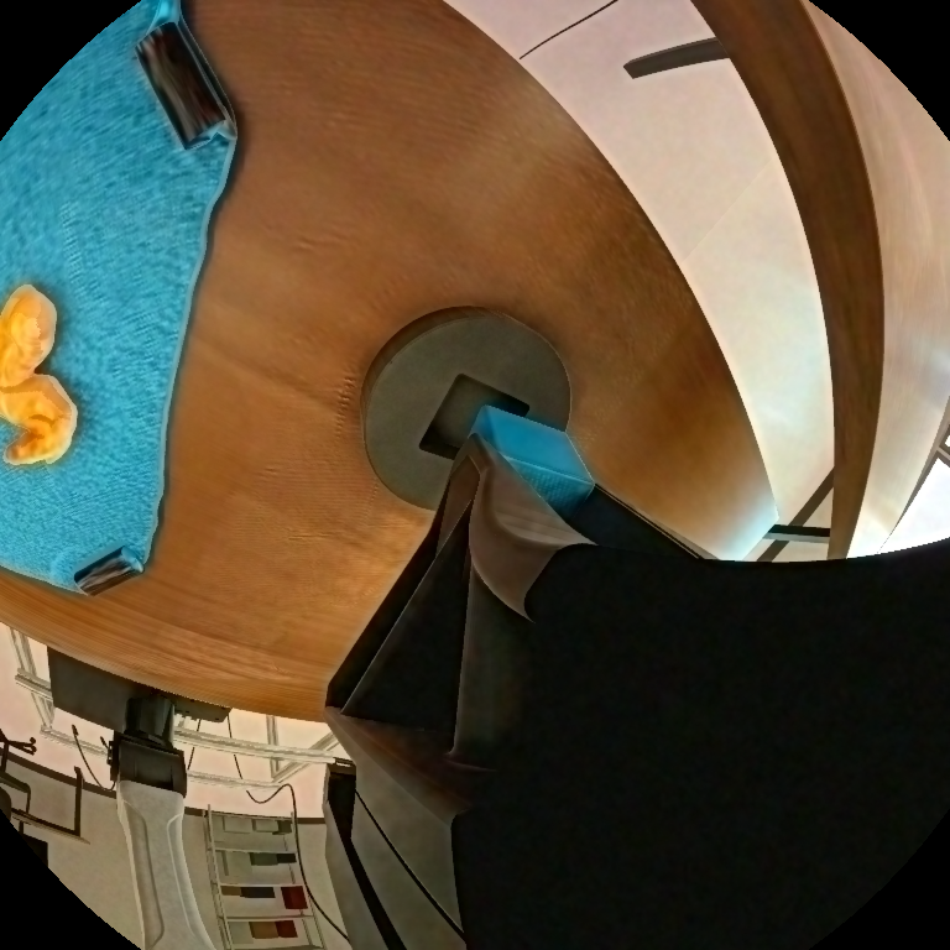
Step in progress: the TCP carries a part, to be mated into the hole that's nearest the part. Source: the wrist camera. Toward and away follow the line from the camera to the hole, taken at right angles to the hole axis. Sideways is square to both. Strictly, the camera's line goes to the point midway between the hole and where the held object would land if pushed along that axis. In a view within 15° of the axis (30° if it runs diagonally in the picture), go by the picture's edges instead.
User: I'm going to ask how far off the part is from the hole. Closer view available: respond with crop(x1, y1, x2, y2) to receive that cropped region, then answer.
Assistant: crop(340, 280, 560, 500)
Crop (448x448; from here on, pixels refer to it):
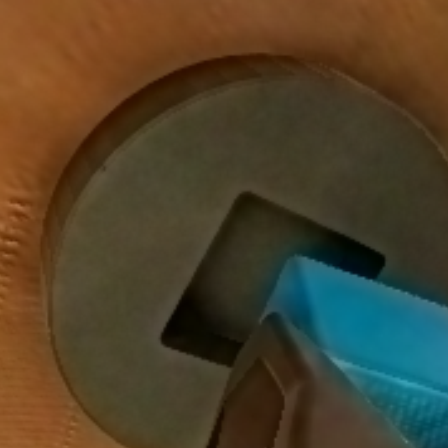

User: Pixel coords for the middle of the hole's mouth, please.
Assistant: (275, 298)

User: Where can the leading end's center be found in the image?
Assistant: (341, 357)

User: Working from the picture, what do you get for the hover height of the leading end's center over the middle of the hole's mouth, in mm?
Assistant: 28.9 mm

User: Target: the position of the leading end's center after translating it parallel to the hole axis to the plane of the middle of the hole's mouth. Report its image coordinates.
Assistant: (281, 276)

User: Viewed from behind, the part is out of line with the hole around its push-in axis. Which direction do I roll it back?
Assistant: Clockwise

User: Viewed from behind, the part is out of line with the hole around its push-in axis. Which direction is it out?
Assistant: Counterclockwise

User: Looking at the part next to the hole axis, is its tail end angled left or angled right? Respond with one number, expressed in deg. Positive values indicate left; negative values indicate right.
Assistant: 10.4

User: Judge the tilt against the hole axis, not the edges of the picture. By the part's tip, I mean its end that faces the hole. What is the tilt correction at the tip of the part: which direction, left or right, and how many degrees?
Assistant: Left, 10.4°

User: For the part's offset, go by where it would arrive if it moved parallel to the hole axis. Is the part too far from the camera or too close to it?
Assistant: Too close to the camera, by 3.3 mm.

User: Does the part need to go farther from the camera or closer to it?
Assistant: Farther from the camera, by 3.3 mm.

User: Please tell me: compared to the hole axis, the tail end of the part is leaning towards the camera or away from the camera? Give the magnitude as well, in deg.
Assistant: Towards, 8.3 degrees

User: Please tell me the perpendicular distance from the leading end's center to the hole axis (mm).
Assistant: 4.8 mm
